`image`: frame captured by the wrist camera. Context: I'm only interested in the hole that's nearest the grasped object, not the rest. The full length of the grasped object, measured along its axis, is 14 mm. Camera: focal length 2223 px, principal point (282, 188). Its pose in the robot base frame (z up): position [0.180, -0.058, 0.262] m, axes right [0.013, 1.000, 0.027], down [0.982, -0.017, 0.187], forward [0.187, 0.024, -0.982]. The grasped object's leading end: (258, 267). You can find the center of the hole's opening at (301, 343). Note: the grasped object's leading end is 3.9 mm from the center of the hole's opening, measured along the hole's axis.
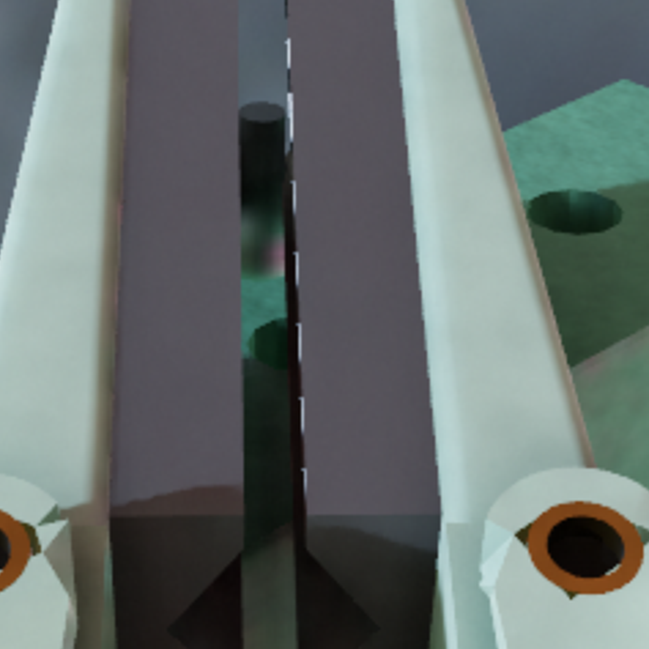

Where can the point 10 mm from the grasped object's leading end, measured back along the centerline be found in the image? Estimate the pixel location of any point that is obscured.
(261, 153)
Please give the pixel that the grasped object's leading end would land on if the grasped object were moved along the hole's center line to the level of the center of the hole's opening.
(258, 310)
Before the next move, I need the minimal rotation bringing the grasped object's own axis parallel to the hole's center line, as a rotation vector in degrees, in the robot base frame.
[1, 0, 2]
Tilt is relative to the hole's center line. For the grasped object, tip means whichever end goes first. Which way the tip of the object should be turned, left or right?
It should be turned to the right.
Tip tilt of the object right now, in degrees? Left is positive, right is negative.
+1.8°
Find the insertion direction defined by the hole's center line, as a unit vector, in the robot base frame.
[0.96, 0.00, -0.28]
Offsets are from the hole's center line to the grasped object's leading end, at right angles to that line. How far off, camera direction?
5.2 mm too far from the camera.
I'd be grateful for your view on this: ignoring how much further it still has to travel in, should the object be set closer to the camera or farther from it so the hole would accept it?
closer
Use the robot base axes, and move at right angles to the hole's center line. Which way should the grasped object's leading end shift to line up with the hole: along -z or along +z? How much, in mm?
5.0 mm +z
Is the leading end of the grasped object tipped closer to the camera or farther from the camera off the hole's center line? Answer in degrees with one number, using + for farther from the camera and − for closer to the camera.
0.4
